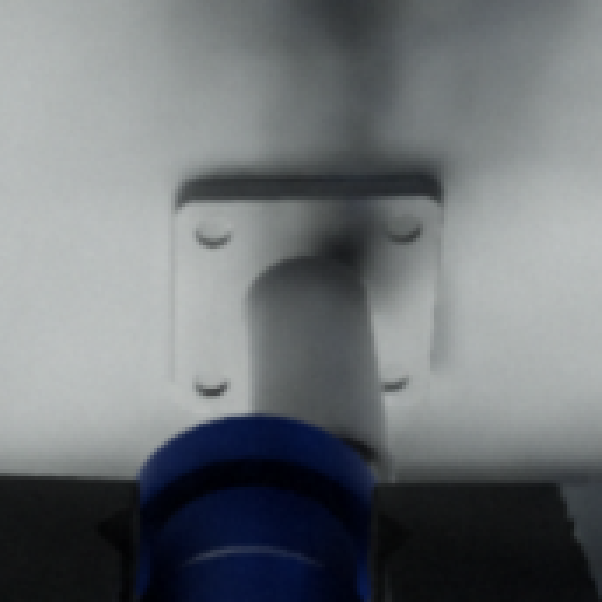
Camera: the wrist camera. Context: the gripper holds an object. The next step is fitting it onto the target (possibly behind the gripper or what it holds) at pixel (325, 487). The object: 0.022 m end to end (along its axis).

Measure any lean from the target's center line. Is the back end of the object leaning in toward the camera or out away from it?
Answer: toward
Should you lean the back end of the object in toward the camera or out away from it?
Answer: away
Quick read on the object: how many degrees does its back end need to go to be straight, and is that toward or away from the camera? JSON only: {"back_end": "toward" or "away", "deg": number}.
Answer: {"back_end": "away", "deg": 2}
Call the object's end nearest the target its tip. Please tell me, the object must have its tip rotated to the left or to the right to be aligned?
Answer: To the left.
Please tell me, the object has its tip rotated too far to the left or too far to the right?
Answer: Too far to the right.
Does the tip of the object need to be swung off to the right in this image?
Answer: No.
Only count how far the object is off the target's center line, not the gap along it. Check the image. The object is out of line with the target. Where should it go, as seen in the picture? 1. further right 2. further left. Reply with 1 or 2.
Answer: 1
